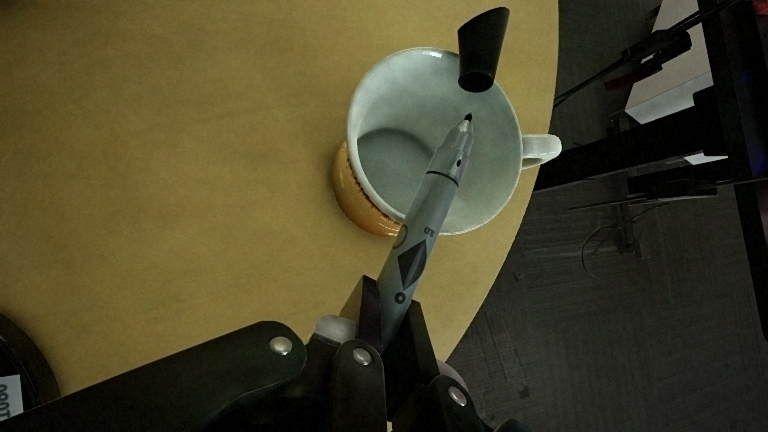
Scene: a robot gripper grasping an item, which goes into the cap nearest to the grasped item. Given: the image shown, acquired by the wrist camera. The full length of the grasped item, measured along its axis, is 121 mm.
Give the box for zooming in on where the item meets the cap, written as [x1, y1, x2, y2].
[400, 20, 530, 150]
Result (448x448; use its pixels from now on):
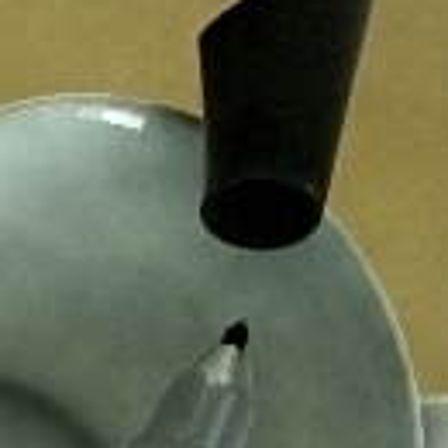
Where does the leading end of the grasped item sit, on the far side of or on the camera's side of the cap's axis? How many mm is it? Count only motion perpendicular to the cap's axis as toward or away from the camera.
2 mm to the camera's side
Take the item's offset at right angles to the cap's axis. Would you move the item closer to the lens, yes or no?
No
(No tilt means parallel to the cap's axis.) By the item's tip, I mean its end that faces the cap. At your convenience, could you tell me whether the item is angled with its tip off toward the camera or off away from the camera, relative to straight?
Away
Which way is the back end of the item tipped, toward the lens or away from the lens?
Toward the lens
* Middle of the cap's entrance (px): [260, 214]
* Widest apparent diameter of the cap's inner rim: 106 px
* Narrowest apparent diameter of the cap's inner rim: 68 px
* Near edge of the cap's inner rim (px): [267, 178]
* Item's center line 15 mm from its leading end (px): [204, 410]
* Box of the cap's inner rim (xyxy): [208, 178, 314, 247]
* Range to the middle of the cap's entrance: 14.8 cm
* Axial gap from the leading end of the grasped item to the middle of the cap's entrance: 16 mm
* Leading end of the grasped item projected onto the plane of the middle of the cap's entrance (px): [269, 206]
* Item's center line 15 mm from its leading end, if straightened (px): [222, 421]
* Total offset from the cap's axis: 2 mm
